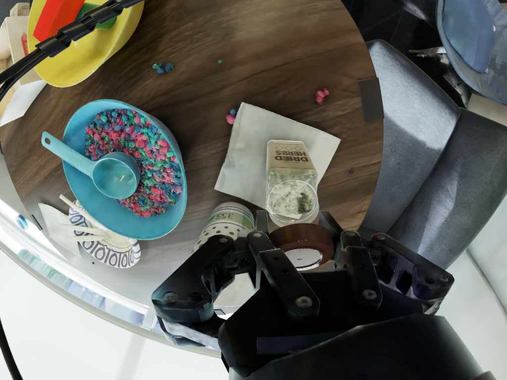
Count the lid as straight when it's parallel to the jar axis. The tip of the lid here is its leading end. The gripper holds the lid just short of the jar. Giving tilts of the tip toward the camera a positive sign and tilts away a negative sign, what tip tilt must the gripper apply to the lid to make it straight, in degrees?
-15.4°

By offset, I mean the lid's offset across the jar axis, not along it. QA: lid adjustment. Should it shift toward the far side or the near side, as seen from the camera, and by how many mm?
Near side, 6.9 mm
